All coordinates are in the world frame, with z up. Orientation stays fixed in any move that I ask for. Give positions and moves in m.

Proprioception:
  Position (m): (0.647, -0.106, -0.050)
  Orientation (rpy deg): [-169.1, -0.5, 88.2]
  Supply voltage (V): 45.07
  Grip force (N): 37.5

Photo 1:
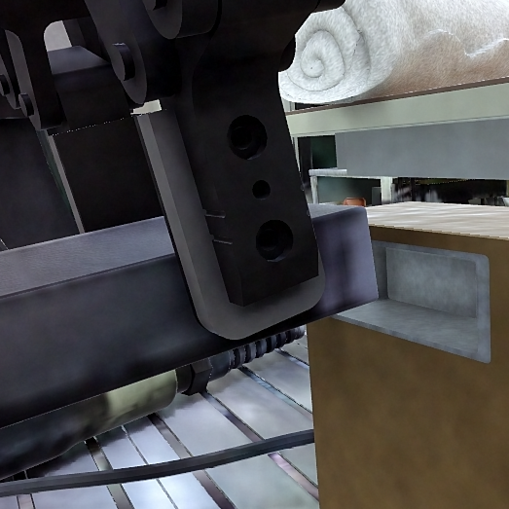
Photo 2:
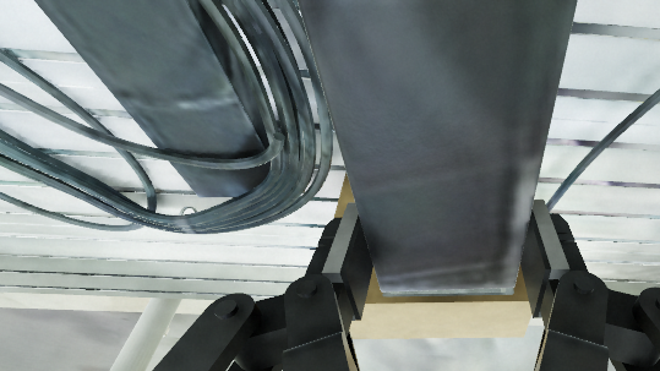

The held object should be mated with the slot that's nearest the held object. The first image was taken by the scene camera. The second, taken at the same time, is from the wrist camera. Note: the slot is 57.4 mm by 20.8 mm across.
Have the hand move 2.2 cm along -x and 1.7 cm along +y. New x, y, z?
(0.625, -0.089, -0.050)
